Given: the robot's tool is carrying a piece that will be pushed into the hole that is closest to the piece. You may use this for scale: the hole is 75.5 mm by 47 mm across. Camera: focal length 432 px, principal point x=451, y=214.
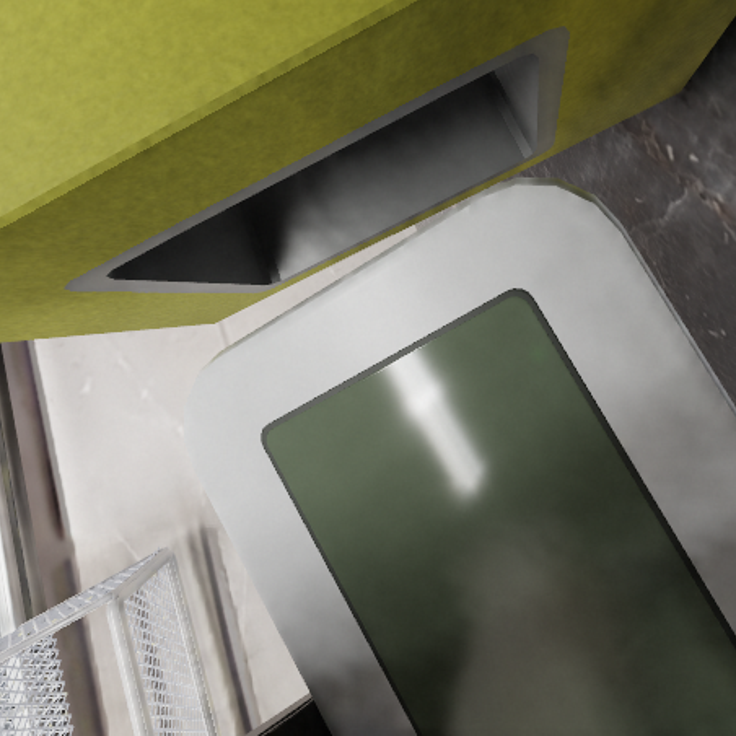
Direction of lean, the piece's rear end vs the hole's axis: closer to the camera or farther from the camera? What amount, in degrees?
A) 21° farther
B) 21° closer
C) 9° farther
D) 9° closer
C
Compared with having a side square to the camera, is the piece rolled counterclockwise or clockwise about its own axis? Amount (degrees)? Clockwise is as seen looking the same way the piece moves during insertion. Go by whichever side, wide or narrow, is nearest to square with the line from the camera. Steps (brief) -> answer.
Across its leading end, its midline runs from x=268, y=330 to x=523, y=176
Square to the camera, that would run from x=241, y=342 to x=516, y=183
So it's rolled about 20° counterclockwise
Answer: counterclockwise, 20°
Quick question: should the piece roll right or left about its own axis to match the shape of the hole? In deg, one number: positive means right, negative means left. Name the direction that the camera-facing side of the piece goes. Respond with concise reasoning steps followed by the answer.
Across its leading end, its midline runs from x=268, y=330 to x=523, y=176
Matched to the hole, that would run from x=259, y=334 to x=522, y=177
So it's rolled about 6° left
Answer: 6
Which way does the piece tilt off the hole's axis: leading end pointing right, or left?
left
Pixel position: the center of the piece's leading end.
x=387, y=258
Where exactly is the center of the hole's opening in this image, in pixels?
x=365, y=201
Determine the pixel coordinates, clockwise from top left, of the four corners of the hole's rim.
x=93, y=278, x=539, y=45, x=536, y=153, x=271, y=285
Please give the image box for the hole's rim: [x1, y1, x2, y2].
[93, 45, 539, 285]
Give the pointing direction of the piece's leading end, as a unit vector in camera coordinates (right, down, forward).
[-0.51, -0.86, 0.07]
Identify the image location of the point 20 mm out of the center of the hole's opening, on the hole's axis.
x=403, y=294
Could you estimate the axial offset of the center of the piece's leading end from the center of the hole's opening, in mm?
12.4 mm
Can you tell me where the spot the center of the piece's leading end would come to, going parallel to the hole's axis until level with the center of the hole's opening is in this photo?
x=364, y=202
